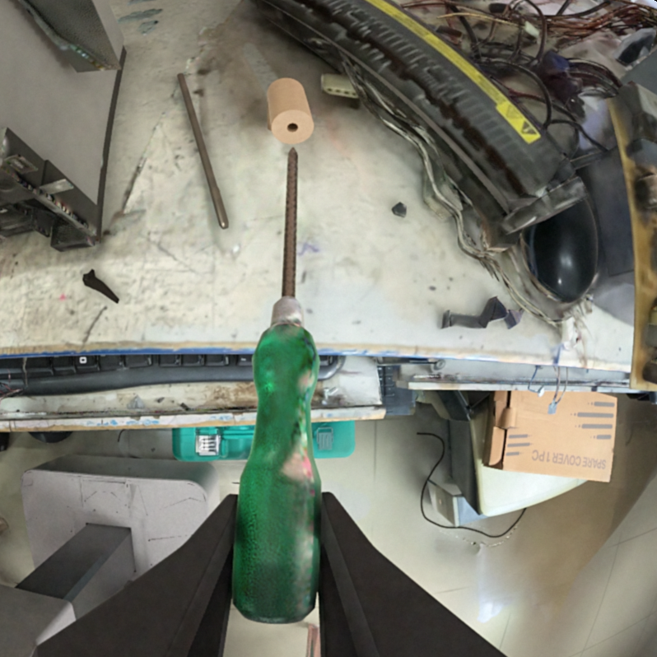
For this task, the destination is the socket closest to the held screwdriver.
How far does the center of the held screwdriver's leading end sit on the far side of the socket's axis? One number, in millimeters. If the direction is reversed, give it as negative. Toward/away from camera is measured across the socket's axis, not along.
-1
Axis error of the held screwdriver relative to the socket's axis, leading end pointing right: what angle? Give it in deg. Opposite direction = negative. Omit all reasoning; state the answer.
5.8
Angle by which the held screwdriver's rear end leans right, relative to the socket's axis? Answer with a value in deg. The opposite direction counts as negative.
-5.8
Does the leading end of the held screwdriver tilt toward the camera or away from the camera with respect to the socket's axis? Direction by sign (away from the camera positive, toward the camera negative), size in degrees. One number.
0.0
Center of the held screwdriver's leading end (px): (292, 148)
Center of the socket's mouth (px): (292, 127)
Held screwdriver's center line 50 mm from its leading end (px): (291, 218)
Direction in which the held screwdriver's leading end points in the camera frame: [0.05, -0.95, 0.31]
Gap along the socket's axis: 21 mm
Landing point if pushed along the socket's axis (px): (289, 126)
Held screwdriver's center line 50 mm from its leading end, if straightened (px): (304, 216)
